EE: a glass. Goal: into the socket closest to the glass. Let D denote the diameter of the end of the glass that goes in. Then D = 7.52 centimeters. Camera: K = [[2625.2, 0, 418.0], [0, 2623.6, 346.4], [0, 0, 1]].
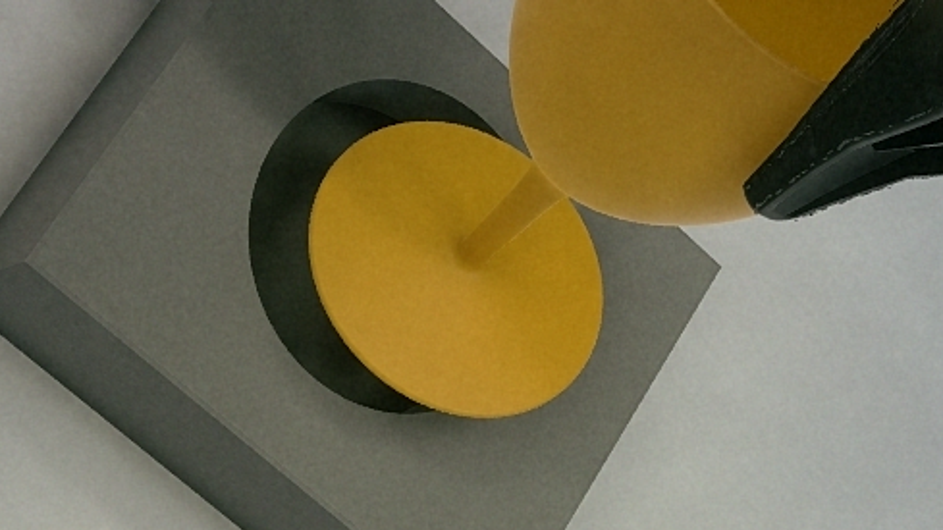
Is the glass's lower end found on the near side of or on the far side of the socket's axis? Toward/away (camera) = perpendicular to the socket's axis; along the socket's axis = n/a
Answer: far side
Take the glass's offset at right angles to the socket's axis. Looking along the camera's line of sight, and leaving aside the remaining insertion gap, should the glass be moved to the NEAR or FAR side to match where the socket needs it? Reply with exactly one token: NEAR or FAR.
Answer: NEAR
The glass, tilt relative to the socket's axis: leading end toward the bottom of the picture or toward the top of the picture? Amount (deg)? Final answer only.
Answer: 17° down
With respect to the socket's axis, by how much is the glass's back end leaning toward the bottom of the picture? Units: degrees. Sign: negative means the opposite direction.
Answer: -17
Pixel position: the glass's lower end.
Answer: (457,268)
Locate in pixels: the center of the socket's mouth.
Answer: (400,245)
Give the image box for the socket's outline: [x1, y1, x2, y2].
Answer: [248, 80, 544, 413]
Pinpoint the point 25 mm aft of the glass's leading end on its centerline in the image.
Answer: (504,222)
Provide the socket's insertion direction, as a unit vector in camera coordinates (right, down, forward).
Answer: [-0.49, 0.11, 0.87]
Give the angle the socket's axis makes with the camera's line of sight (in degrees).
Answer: 30
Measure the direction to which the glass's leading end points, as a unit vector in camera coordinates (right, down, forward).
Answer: [-0.41, 0.38, 0.83]
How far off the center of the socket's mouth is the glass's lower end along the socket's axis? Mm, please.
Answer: 14 mm
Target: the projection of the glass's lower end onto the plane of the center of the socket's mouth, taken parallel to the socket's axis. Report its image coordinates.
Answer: (427,275)
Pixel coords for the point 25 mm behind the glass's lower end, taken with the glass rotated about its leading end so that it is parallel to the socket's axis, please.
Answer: (513,253)
